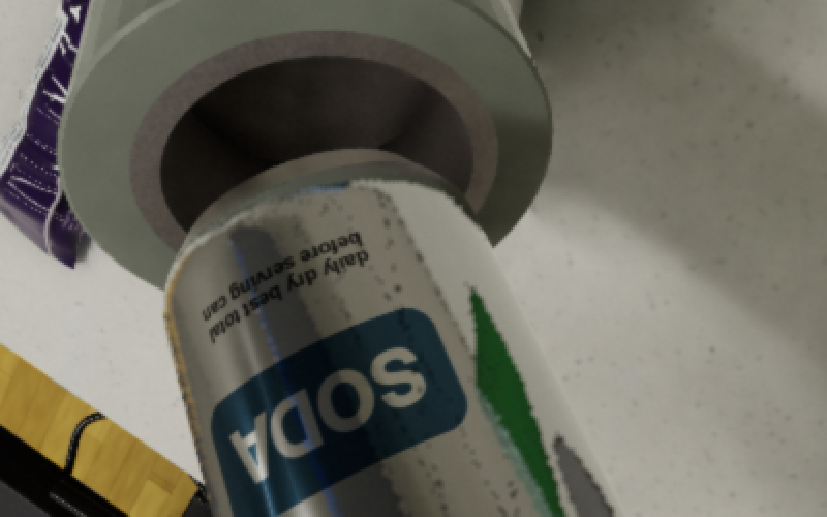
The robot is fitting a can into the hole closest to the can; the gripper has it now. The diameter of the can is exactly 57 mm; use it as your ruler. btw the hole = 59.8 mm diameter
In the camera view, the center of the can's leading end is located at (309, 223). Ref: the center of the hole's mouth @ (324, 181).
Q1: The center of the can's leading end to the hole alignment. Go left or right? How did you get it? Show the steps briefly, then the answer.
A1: Leading end at (309, 223), hole at (324, 181)
Gap along the axis ≈ 10.0 mm
Pushed straight in, it lands at (306, 185)
Its miss has a component of 18.7 px left
Scale that way ≈ 5.2 px/mm
Offset = 18.7 / 5.2 = 3.6 mm
Answer: right
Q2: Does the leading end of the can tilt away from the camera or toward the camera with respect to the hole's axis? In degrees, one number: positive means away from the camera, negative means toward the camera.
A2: -12
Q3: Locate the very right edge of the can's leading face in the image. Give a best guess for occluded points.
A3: (424, 187)
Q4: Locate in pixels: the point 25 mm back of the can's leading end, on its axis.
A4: (354, 343)
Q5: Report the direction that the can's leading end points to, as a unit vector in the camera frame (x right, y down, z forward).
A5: [-0.41, -0.80, 0.44]
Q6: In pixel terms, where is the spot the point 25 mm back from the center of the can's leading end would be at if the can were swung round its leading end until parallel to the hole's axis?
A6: (318, 337)
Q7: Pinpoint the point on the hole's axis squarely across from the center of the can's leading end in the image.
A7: (328, 219)
